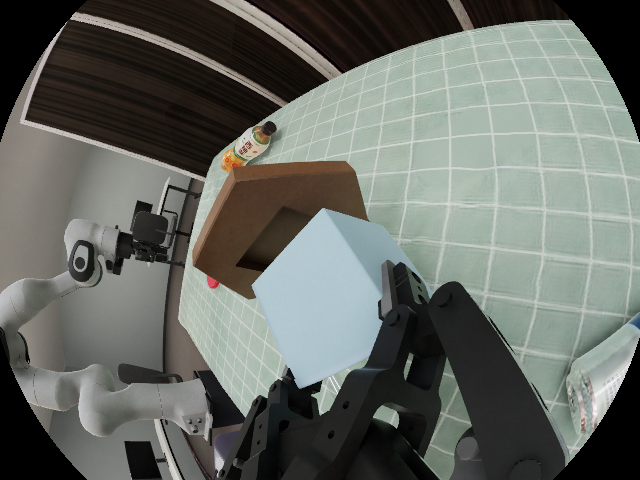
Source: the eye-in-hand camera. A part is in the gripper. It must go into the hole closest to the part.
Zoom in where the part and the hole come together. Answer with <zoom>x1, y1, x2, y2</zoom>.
<zoom>150, 20, 540, 410</zoom>
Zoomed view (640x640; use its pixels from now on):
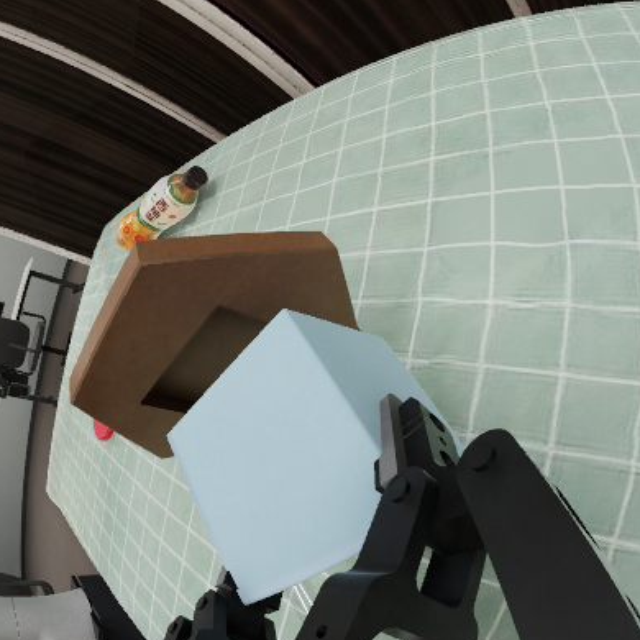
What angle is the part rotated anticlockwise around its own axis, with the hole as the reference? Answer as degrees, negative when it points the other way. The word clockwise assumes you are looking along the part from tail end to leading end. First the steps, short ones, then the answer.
Across its leading end, its midline runs from (231,436) to (339,323)
Matched to the hole, that would run from (230,436) to (340,324)
So it's rolled about 1° anticlockwise
Final answer: 1
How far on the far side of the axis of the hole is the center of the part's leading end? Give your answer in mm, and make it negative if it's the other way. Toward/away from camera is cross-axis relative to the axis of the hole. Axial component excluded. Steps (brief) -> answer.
Leading end at (279,386), hole at (231,375)
Gap along the axis ≈ 36.2 mm
Pushed straight in, it lands at (249,326)
Its miss has a component of 36.8 px nearer to the camera
Scale that way ≈ 1.36 px/mm
Offset = 36.8 / 1.36 = 27.1 mm
Final answer: -27.1
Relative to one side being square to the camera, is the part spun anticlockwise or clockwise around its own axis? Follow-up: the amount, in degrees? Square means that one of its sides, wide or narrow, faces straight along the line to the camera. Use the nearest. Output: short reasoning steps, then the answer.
Across its leading end, its midline runs from (231,436) to (339,323)
Square to the camera, that would run from (202,430) to (355,341)
So it's rolled about 33° anticlockwise
Final answer: Anticlockwise, 33°
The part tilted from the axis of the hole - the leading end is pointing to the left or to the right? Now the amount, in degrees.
Left, 4°
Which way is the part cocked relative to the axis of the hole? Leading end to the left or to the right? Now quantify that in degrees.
Left, 4°
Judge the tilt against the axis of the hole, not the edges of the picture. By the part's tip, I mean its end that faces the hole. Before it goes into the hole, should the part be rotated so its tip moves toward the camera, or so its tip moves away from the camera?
It should be rotated so its tip moves away from the camera.
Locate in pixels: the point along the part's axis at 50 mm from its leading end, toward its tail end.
(344,497)
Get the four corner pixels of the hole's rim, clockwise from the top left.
(209,300), (322,342), (246,423), (137,408)
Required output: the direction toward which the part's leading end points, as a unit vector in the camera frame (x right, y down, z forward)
[-0.45, -0.75, 0.48]
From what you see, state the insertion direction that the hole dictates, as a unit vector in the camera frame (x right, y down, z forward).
[-0.37, -0.71, 0.60]
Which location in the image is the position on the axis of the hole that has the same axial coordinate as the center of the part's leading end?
(255,433)
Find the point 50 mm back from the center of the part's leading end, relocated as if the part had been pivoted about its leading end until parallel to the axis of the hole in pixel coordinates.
(335,498)
